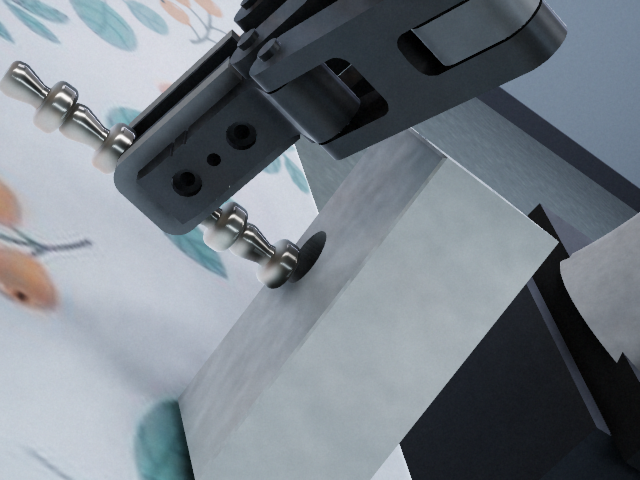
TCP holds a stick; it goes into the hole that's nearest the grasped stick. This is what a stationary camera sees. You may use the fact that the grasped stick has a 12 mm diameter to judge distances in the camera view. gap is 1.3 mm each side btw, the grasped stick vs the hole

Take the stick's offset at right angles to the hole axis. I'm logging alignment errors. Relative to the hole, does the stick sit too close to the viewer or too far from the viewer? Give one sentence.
It sits too far from the viewer.

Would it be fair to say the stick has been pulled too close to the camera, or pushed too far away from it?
pushed

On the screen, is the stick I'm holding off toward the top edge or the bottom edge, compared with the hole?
bottom
